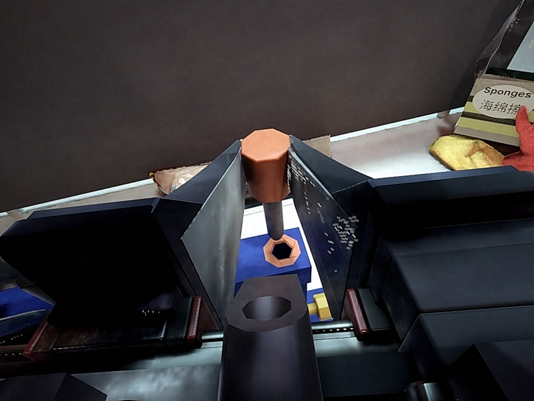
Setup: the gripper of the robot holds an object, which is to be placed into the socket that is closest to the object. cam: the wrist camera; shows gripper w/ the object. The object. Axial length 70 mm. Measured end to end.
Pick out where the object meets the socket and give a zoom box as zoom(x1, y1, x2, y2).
zoom(230, 180, 330, 280)
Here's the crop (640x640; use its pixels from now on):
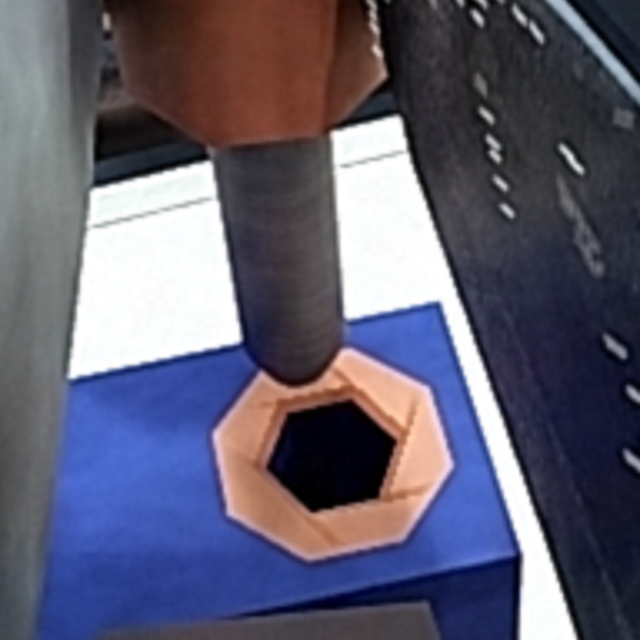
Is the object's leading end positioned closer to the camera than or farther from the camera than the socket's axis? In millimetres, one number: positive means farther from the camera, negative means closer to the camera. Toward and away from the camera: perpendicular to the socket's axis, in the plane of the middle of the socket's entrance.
4.5
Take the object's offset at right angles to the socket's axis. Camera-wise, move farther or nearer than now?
Nearer
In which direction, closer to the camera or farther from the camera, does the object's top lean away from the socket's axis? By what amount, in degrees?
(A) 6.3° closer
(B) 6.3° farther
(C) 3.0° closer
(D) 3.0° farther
C
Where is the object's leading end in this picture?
(296, 359)
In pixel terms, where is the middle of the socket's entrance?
(330, 449)
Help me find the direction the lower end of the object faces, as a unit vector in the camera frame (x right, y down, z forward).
[0.09, 0.63, 0.77]
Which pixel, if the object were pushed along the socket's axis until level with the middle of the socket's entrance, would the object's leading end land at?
(304, 413)
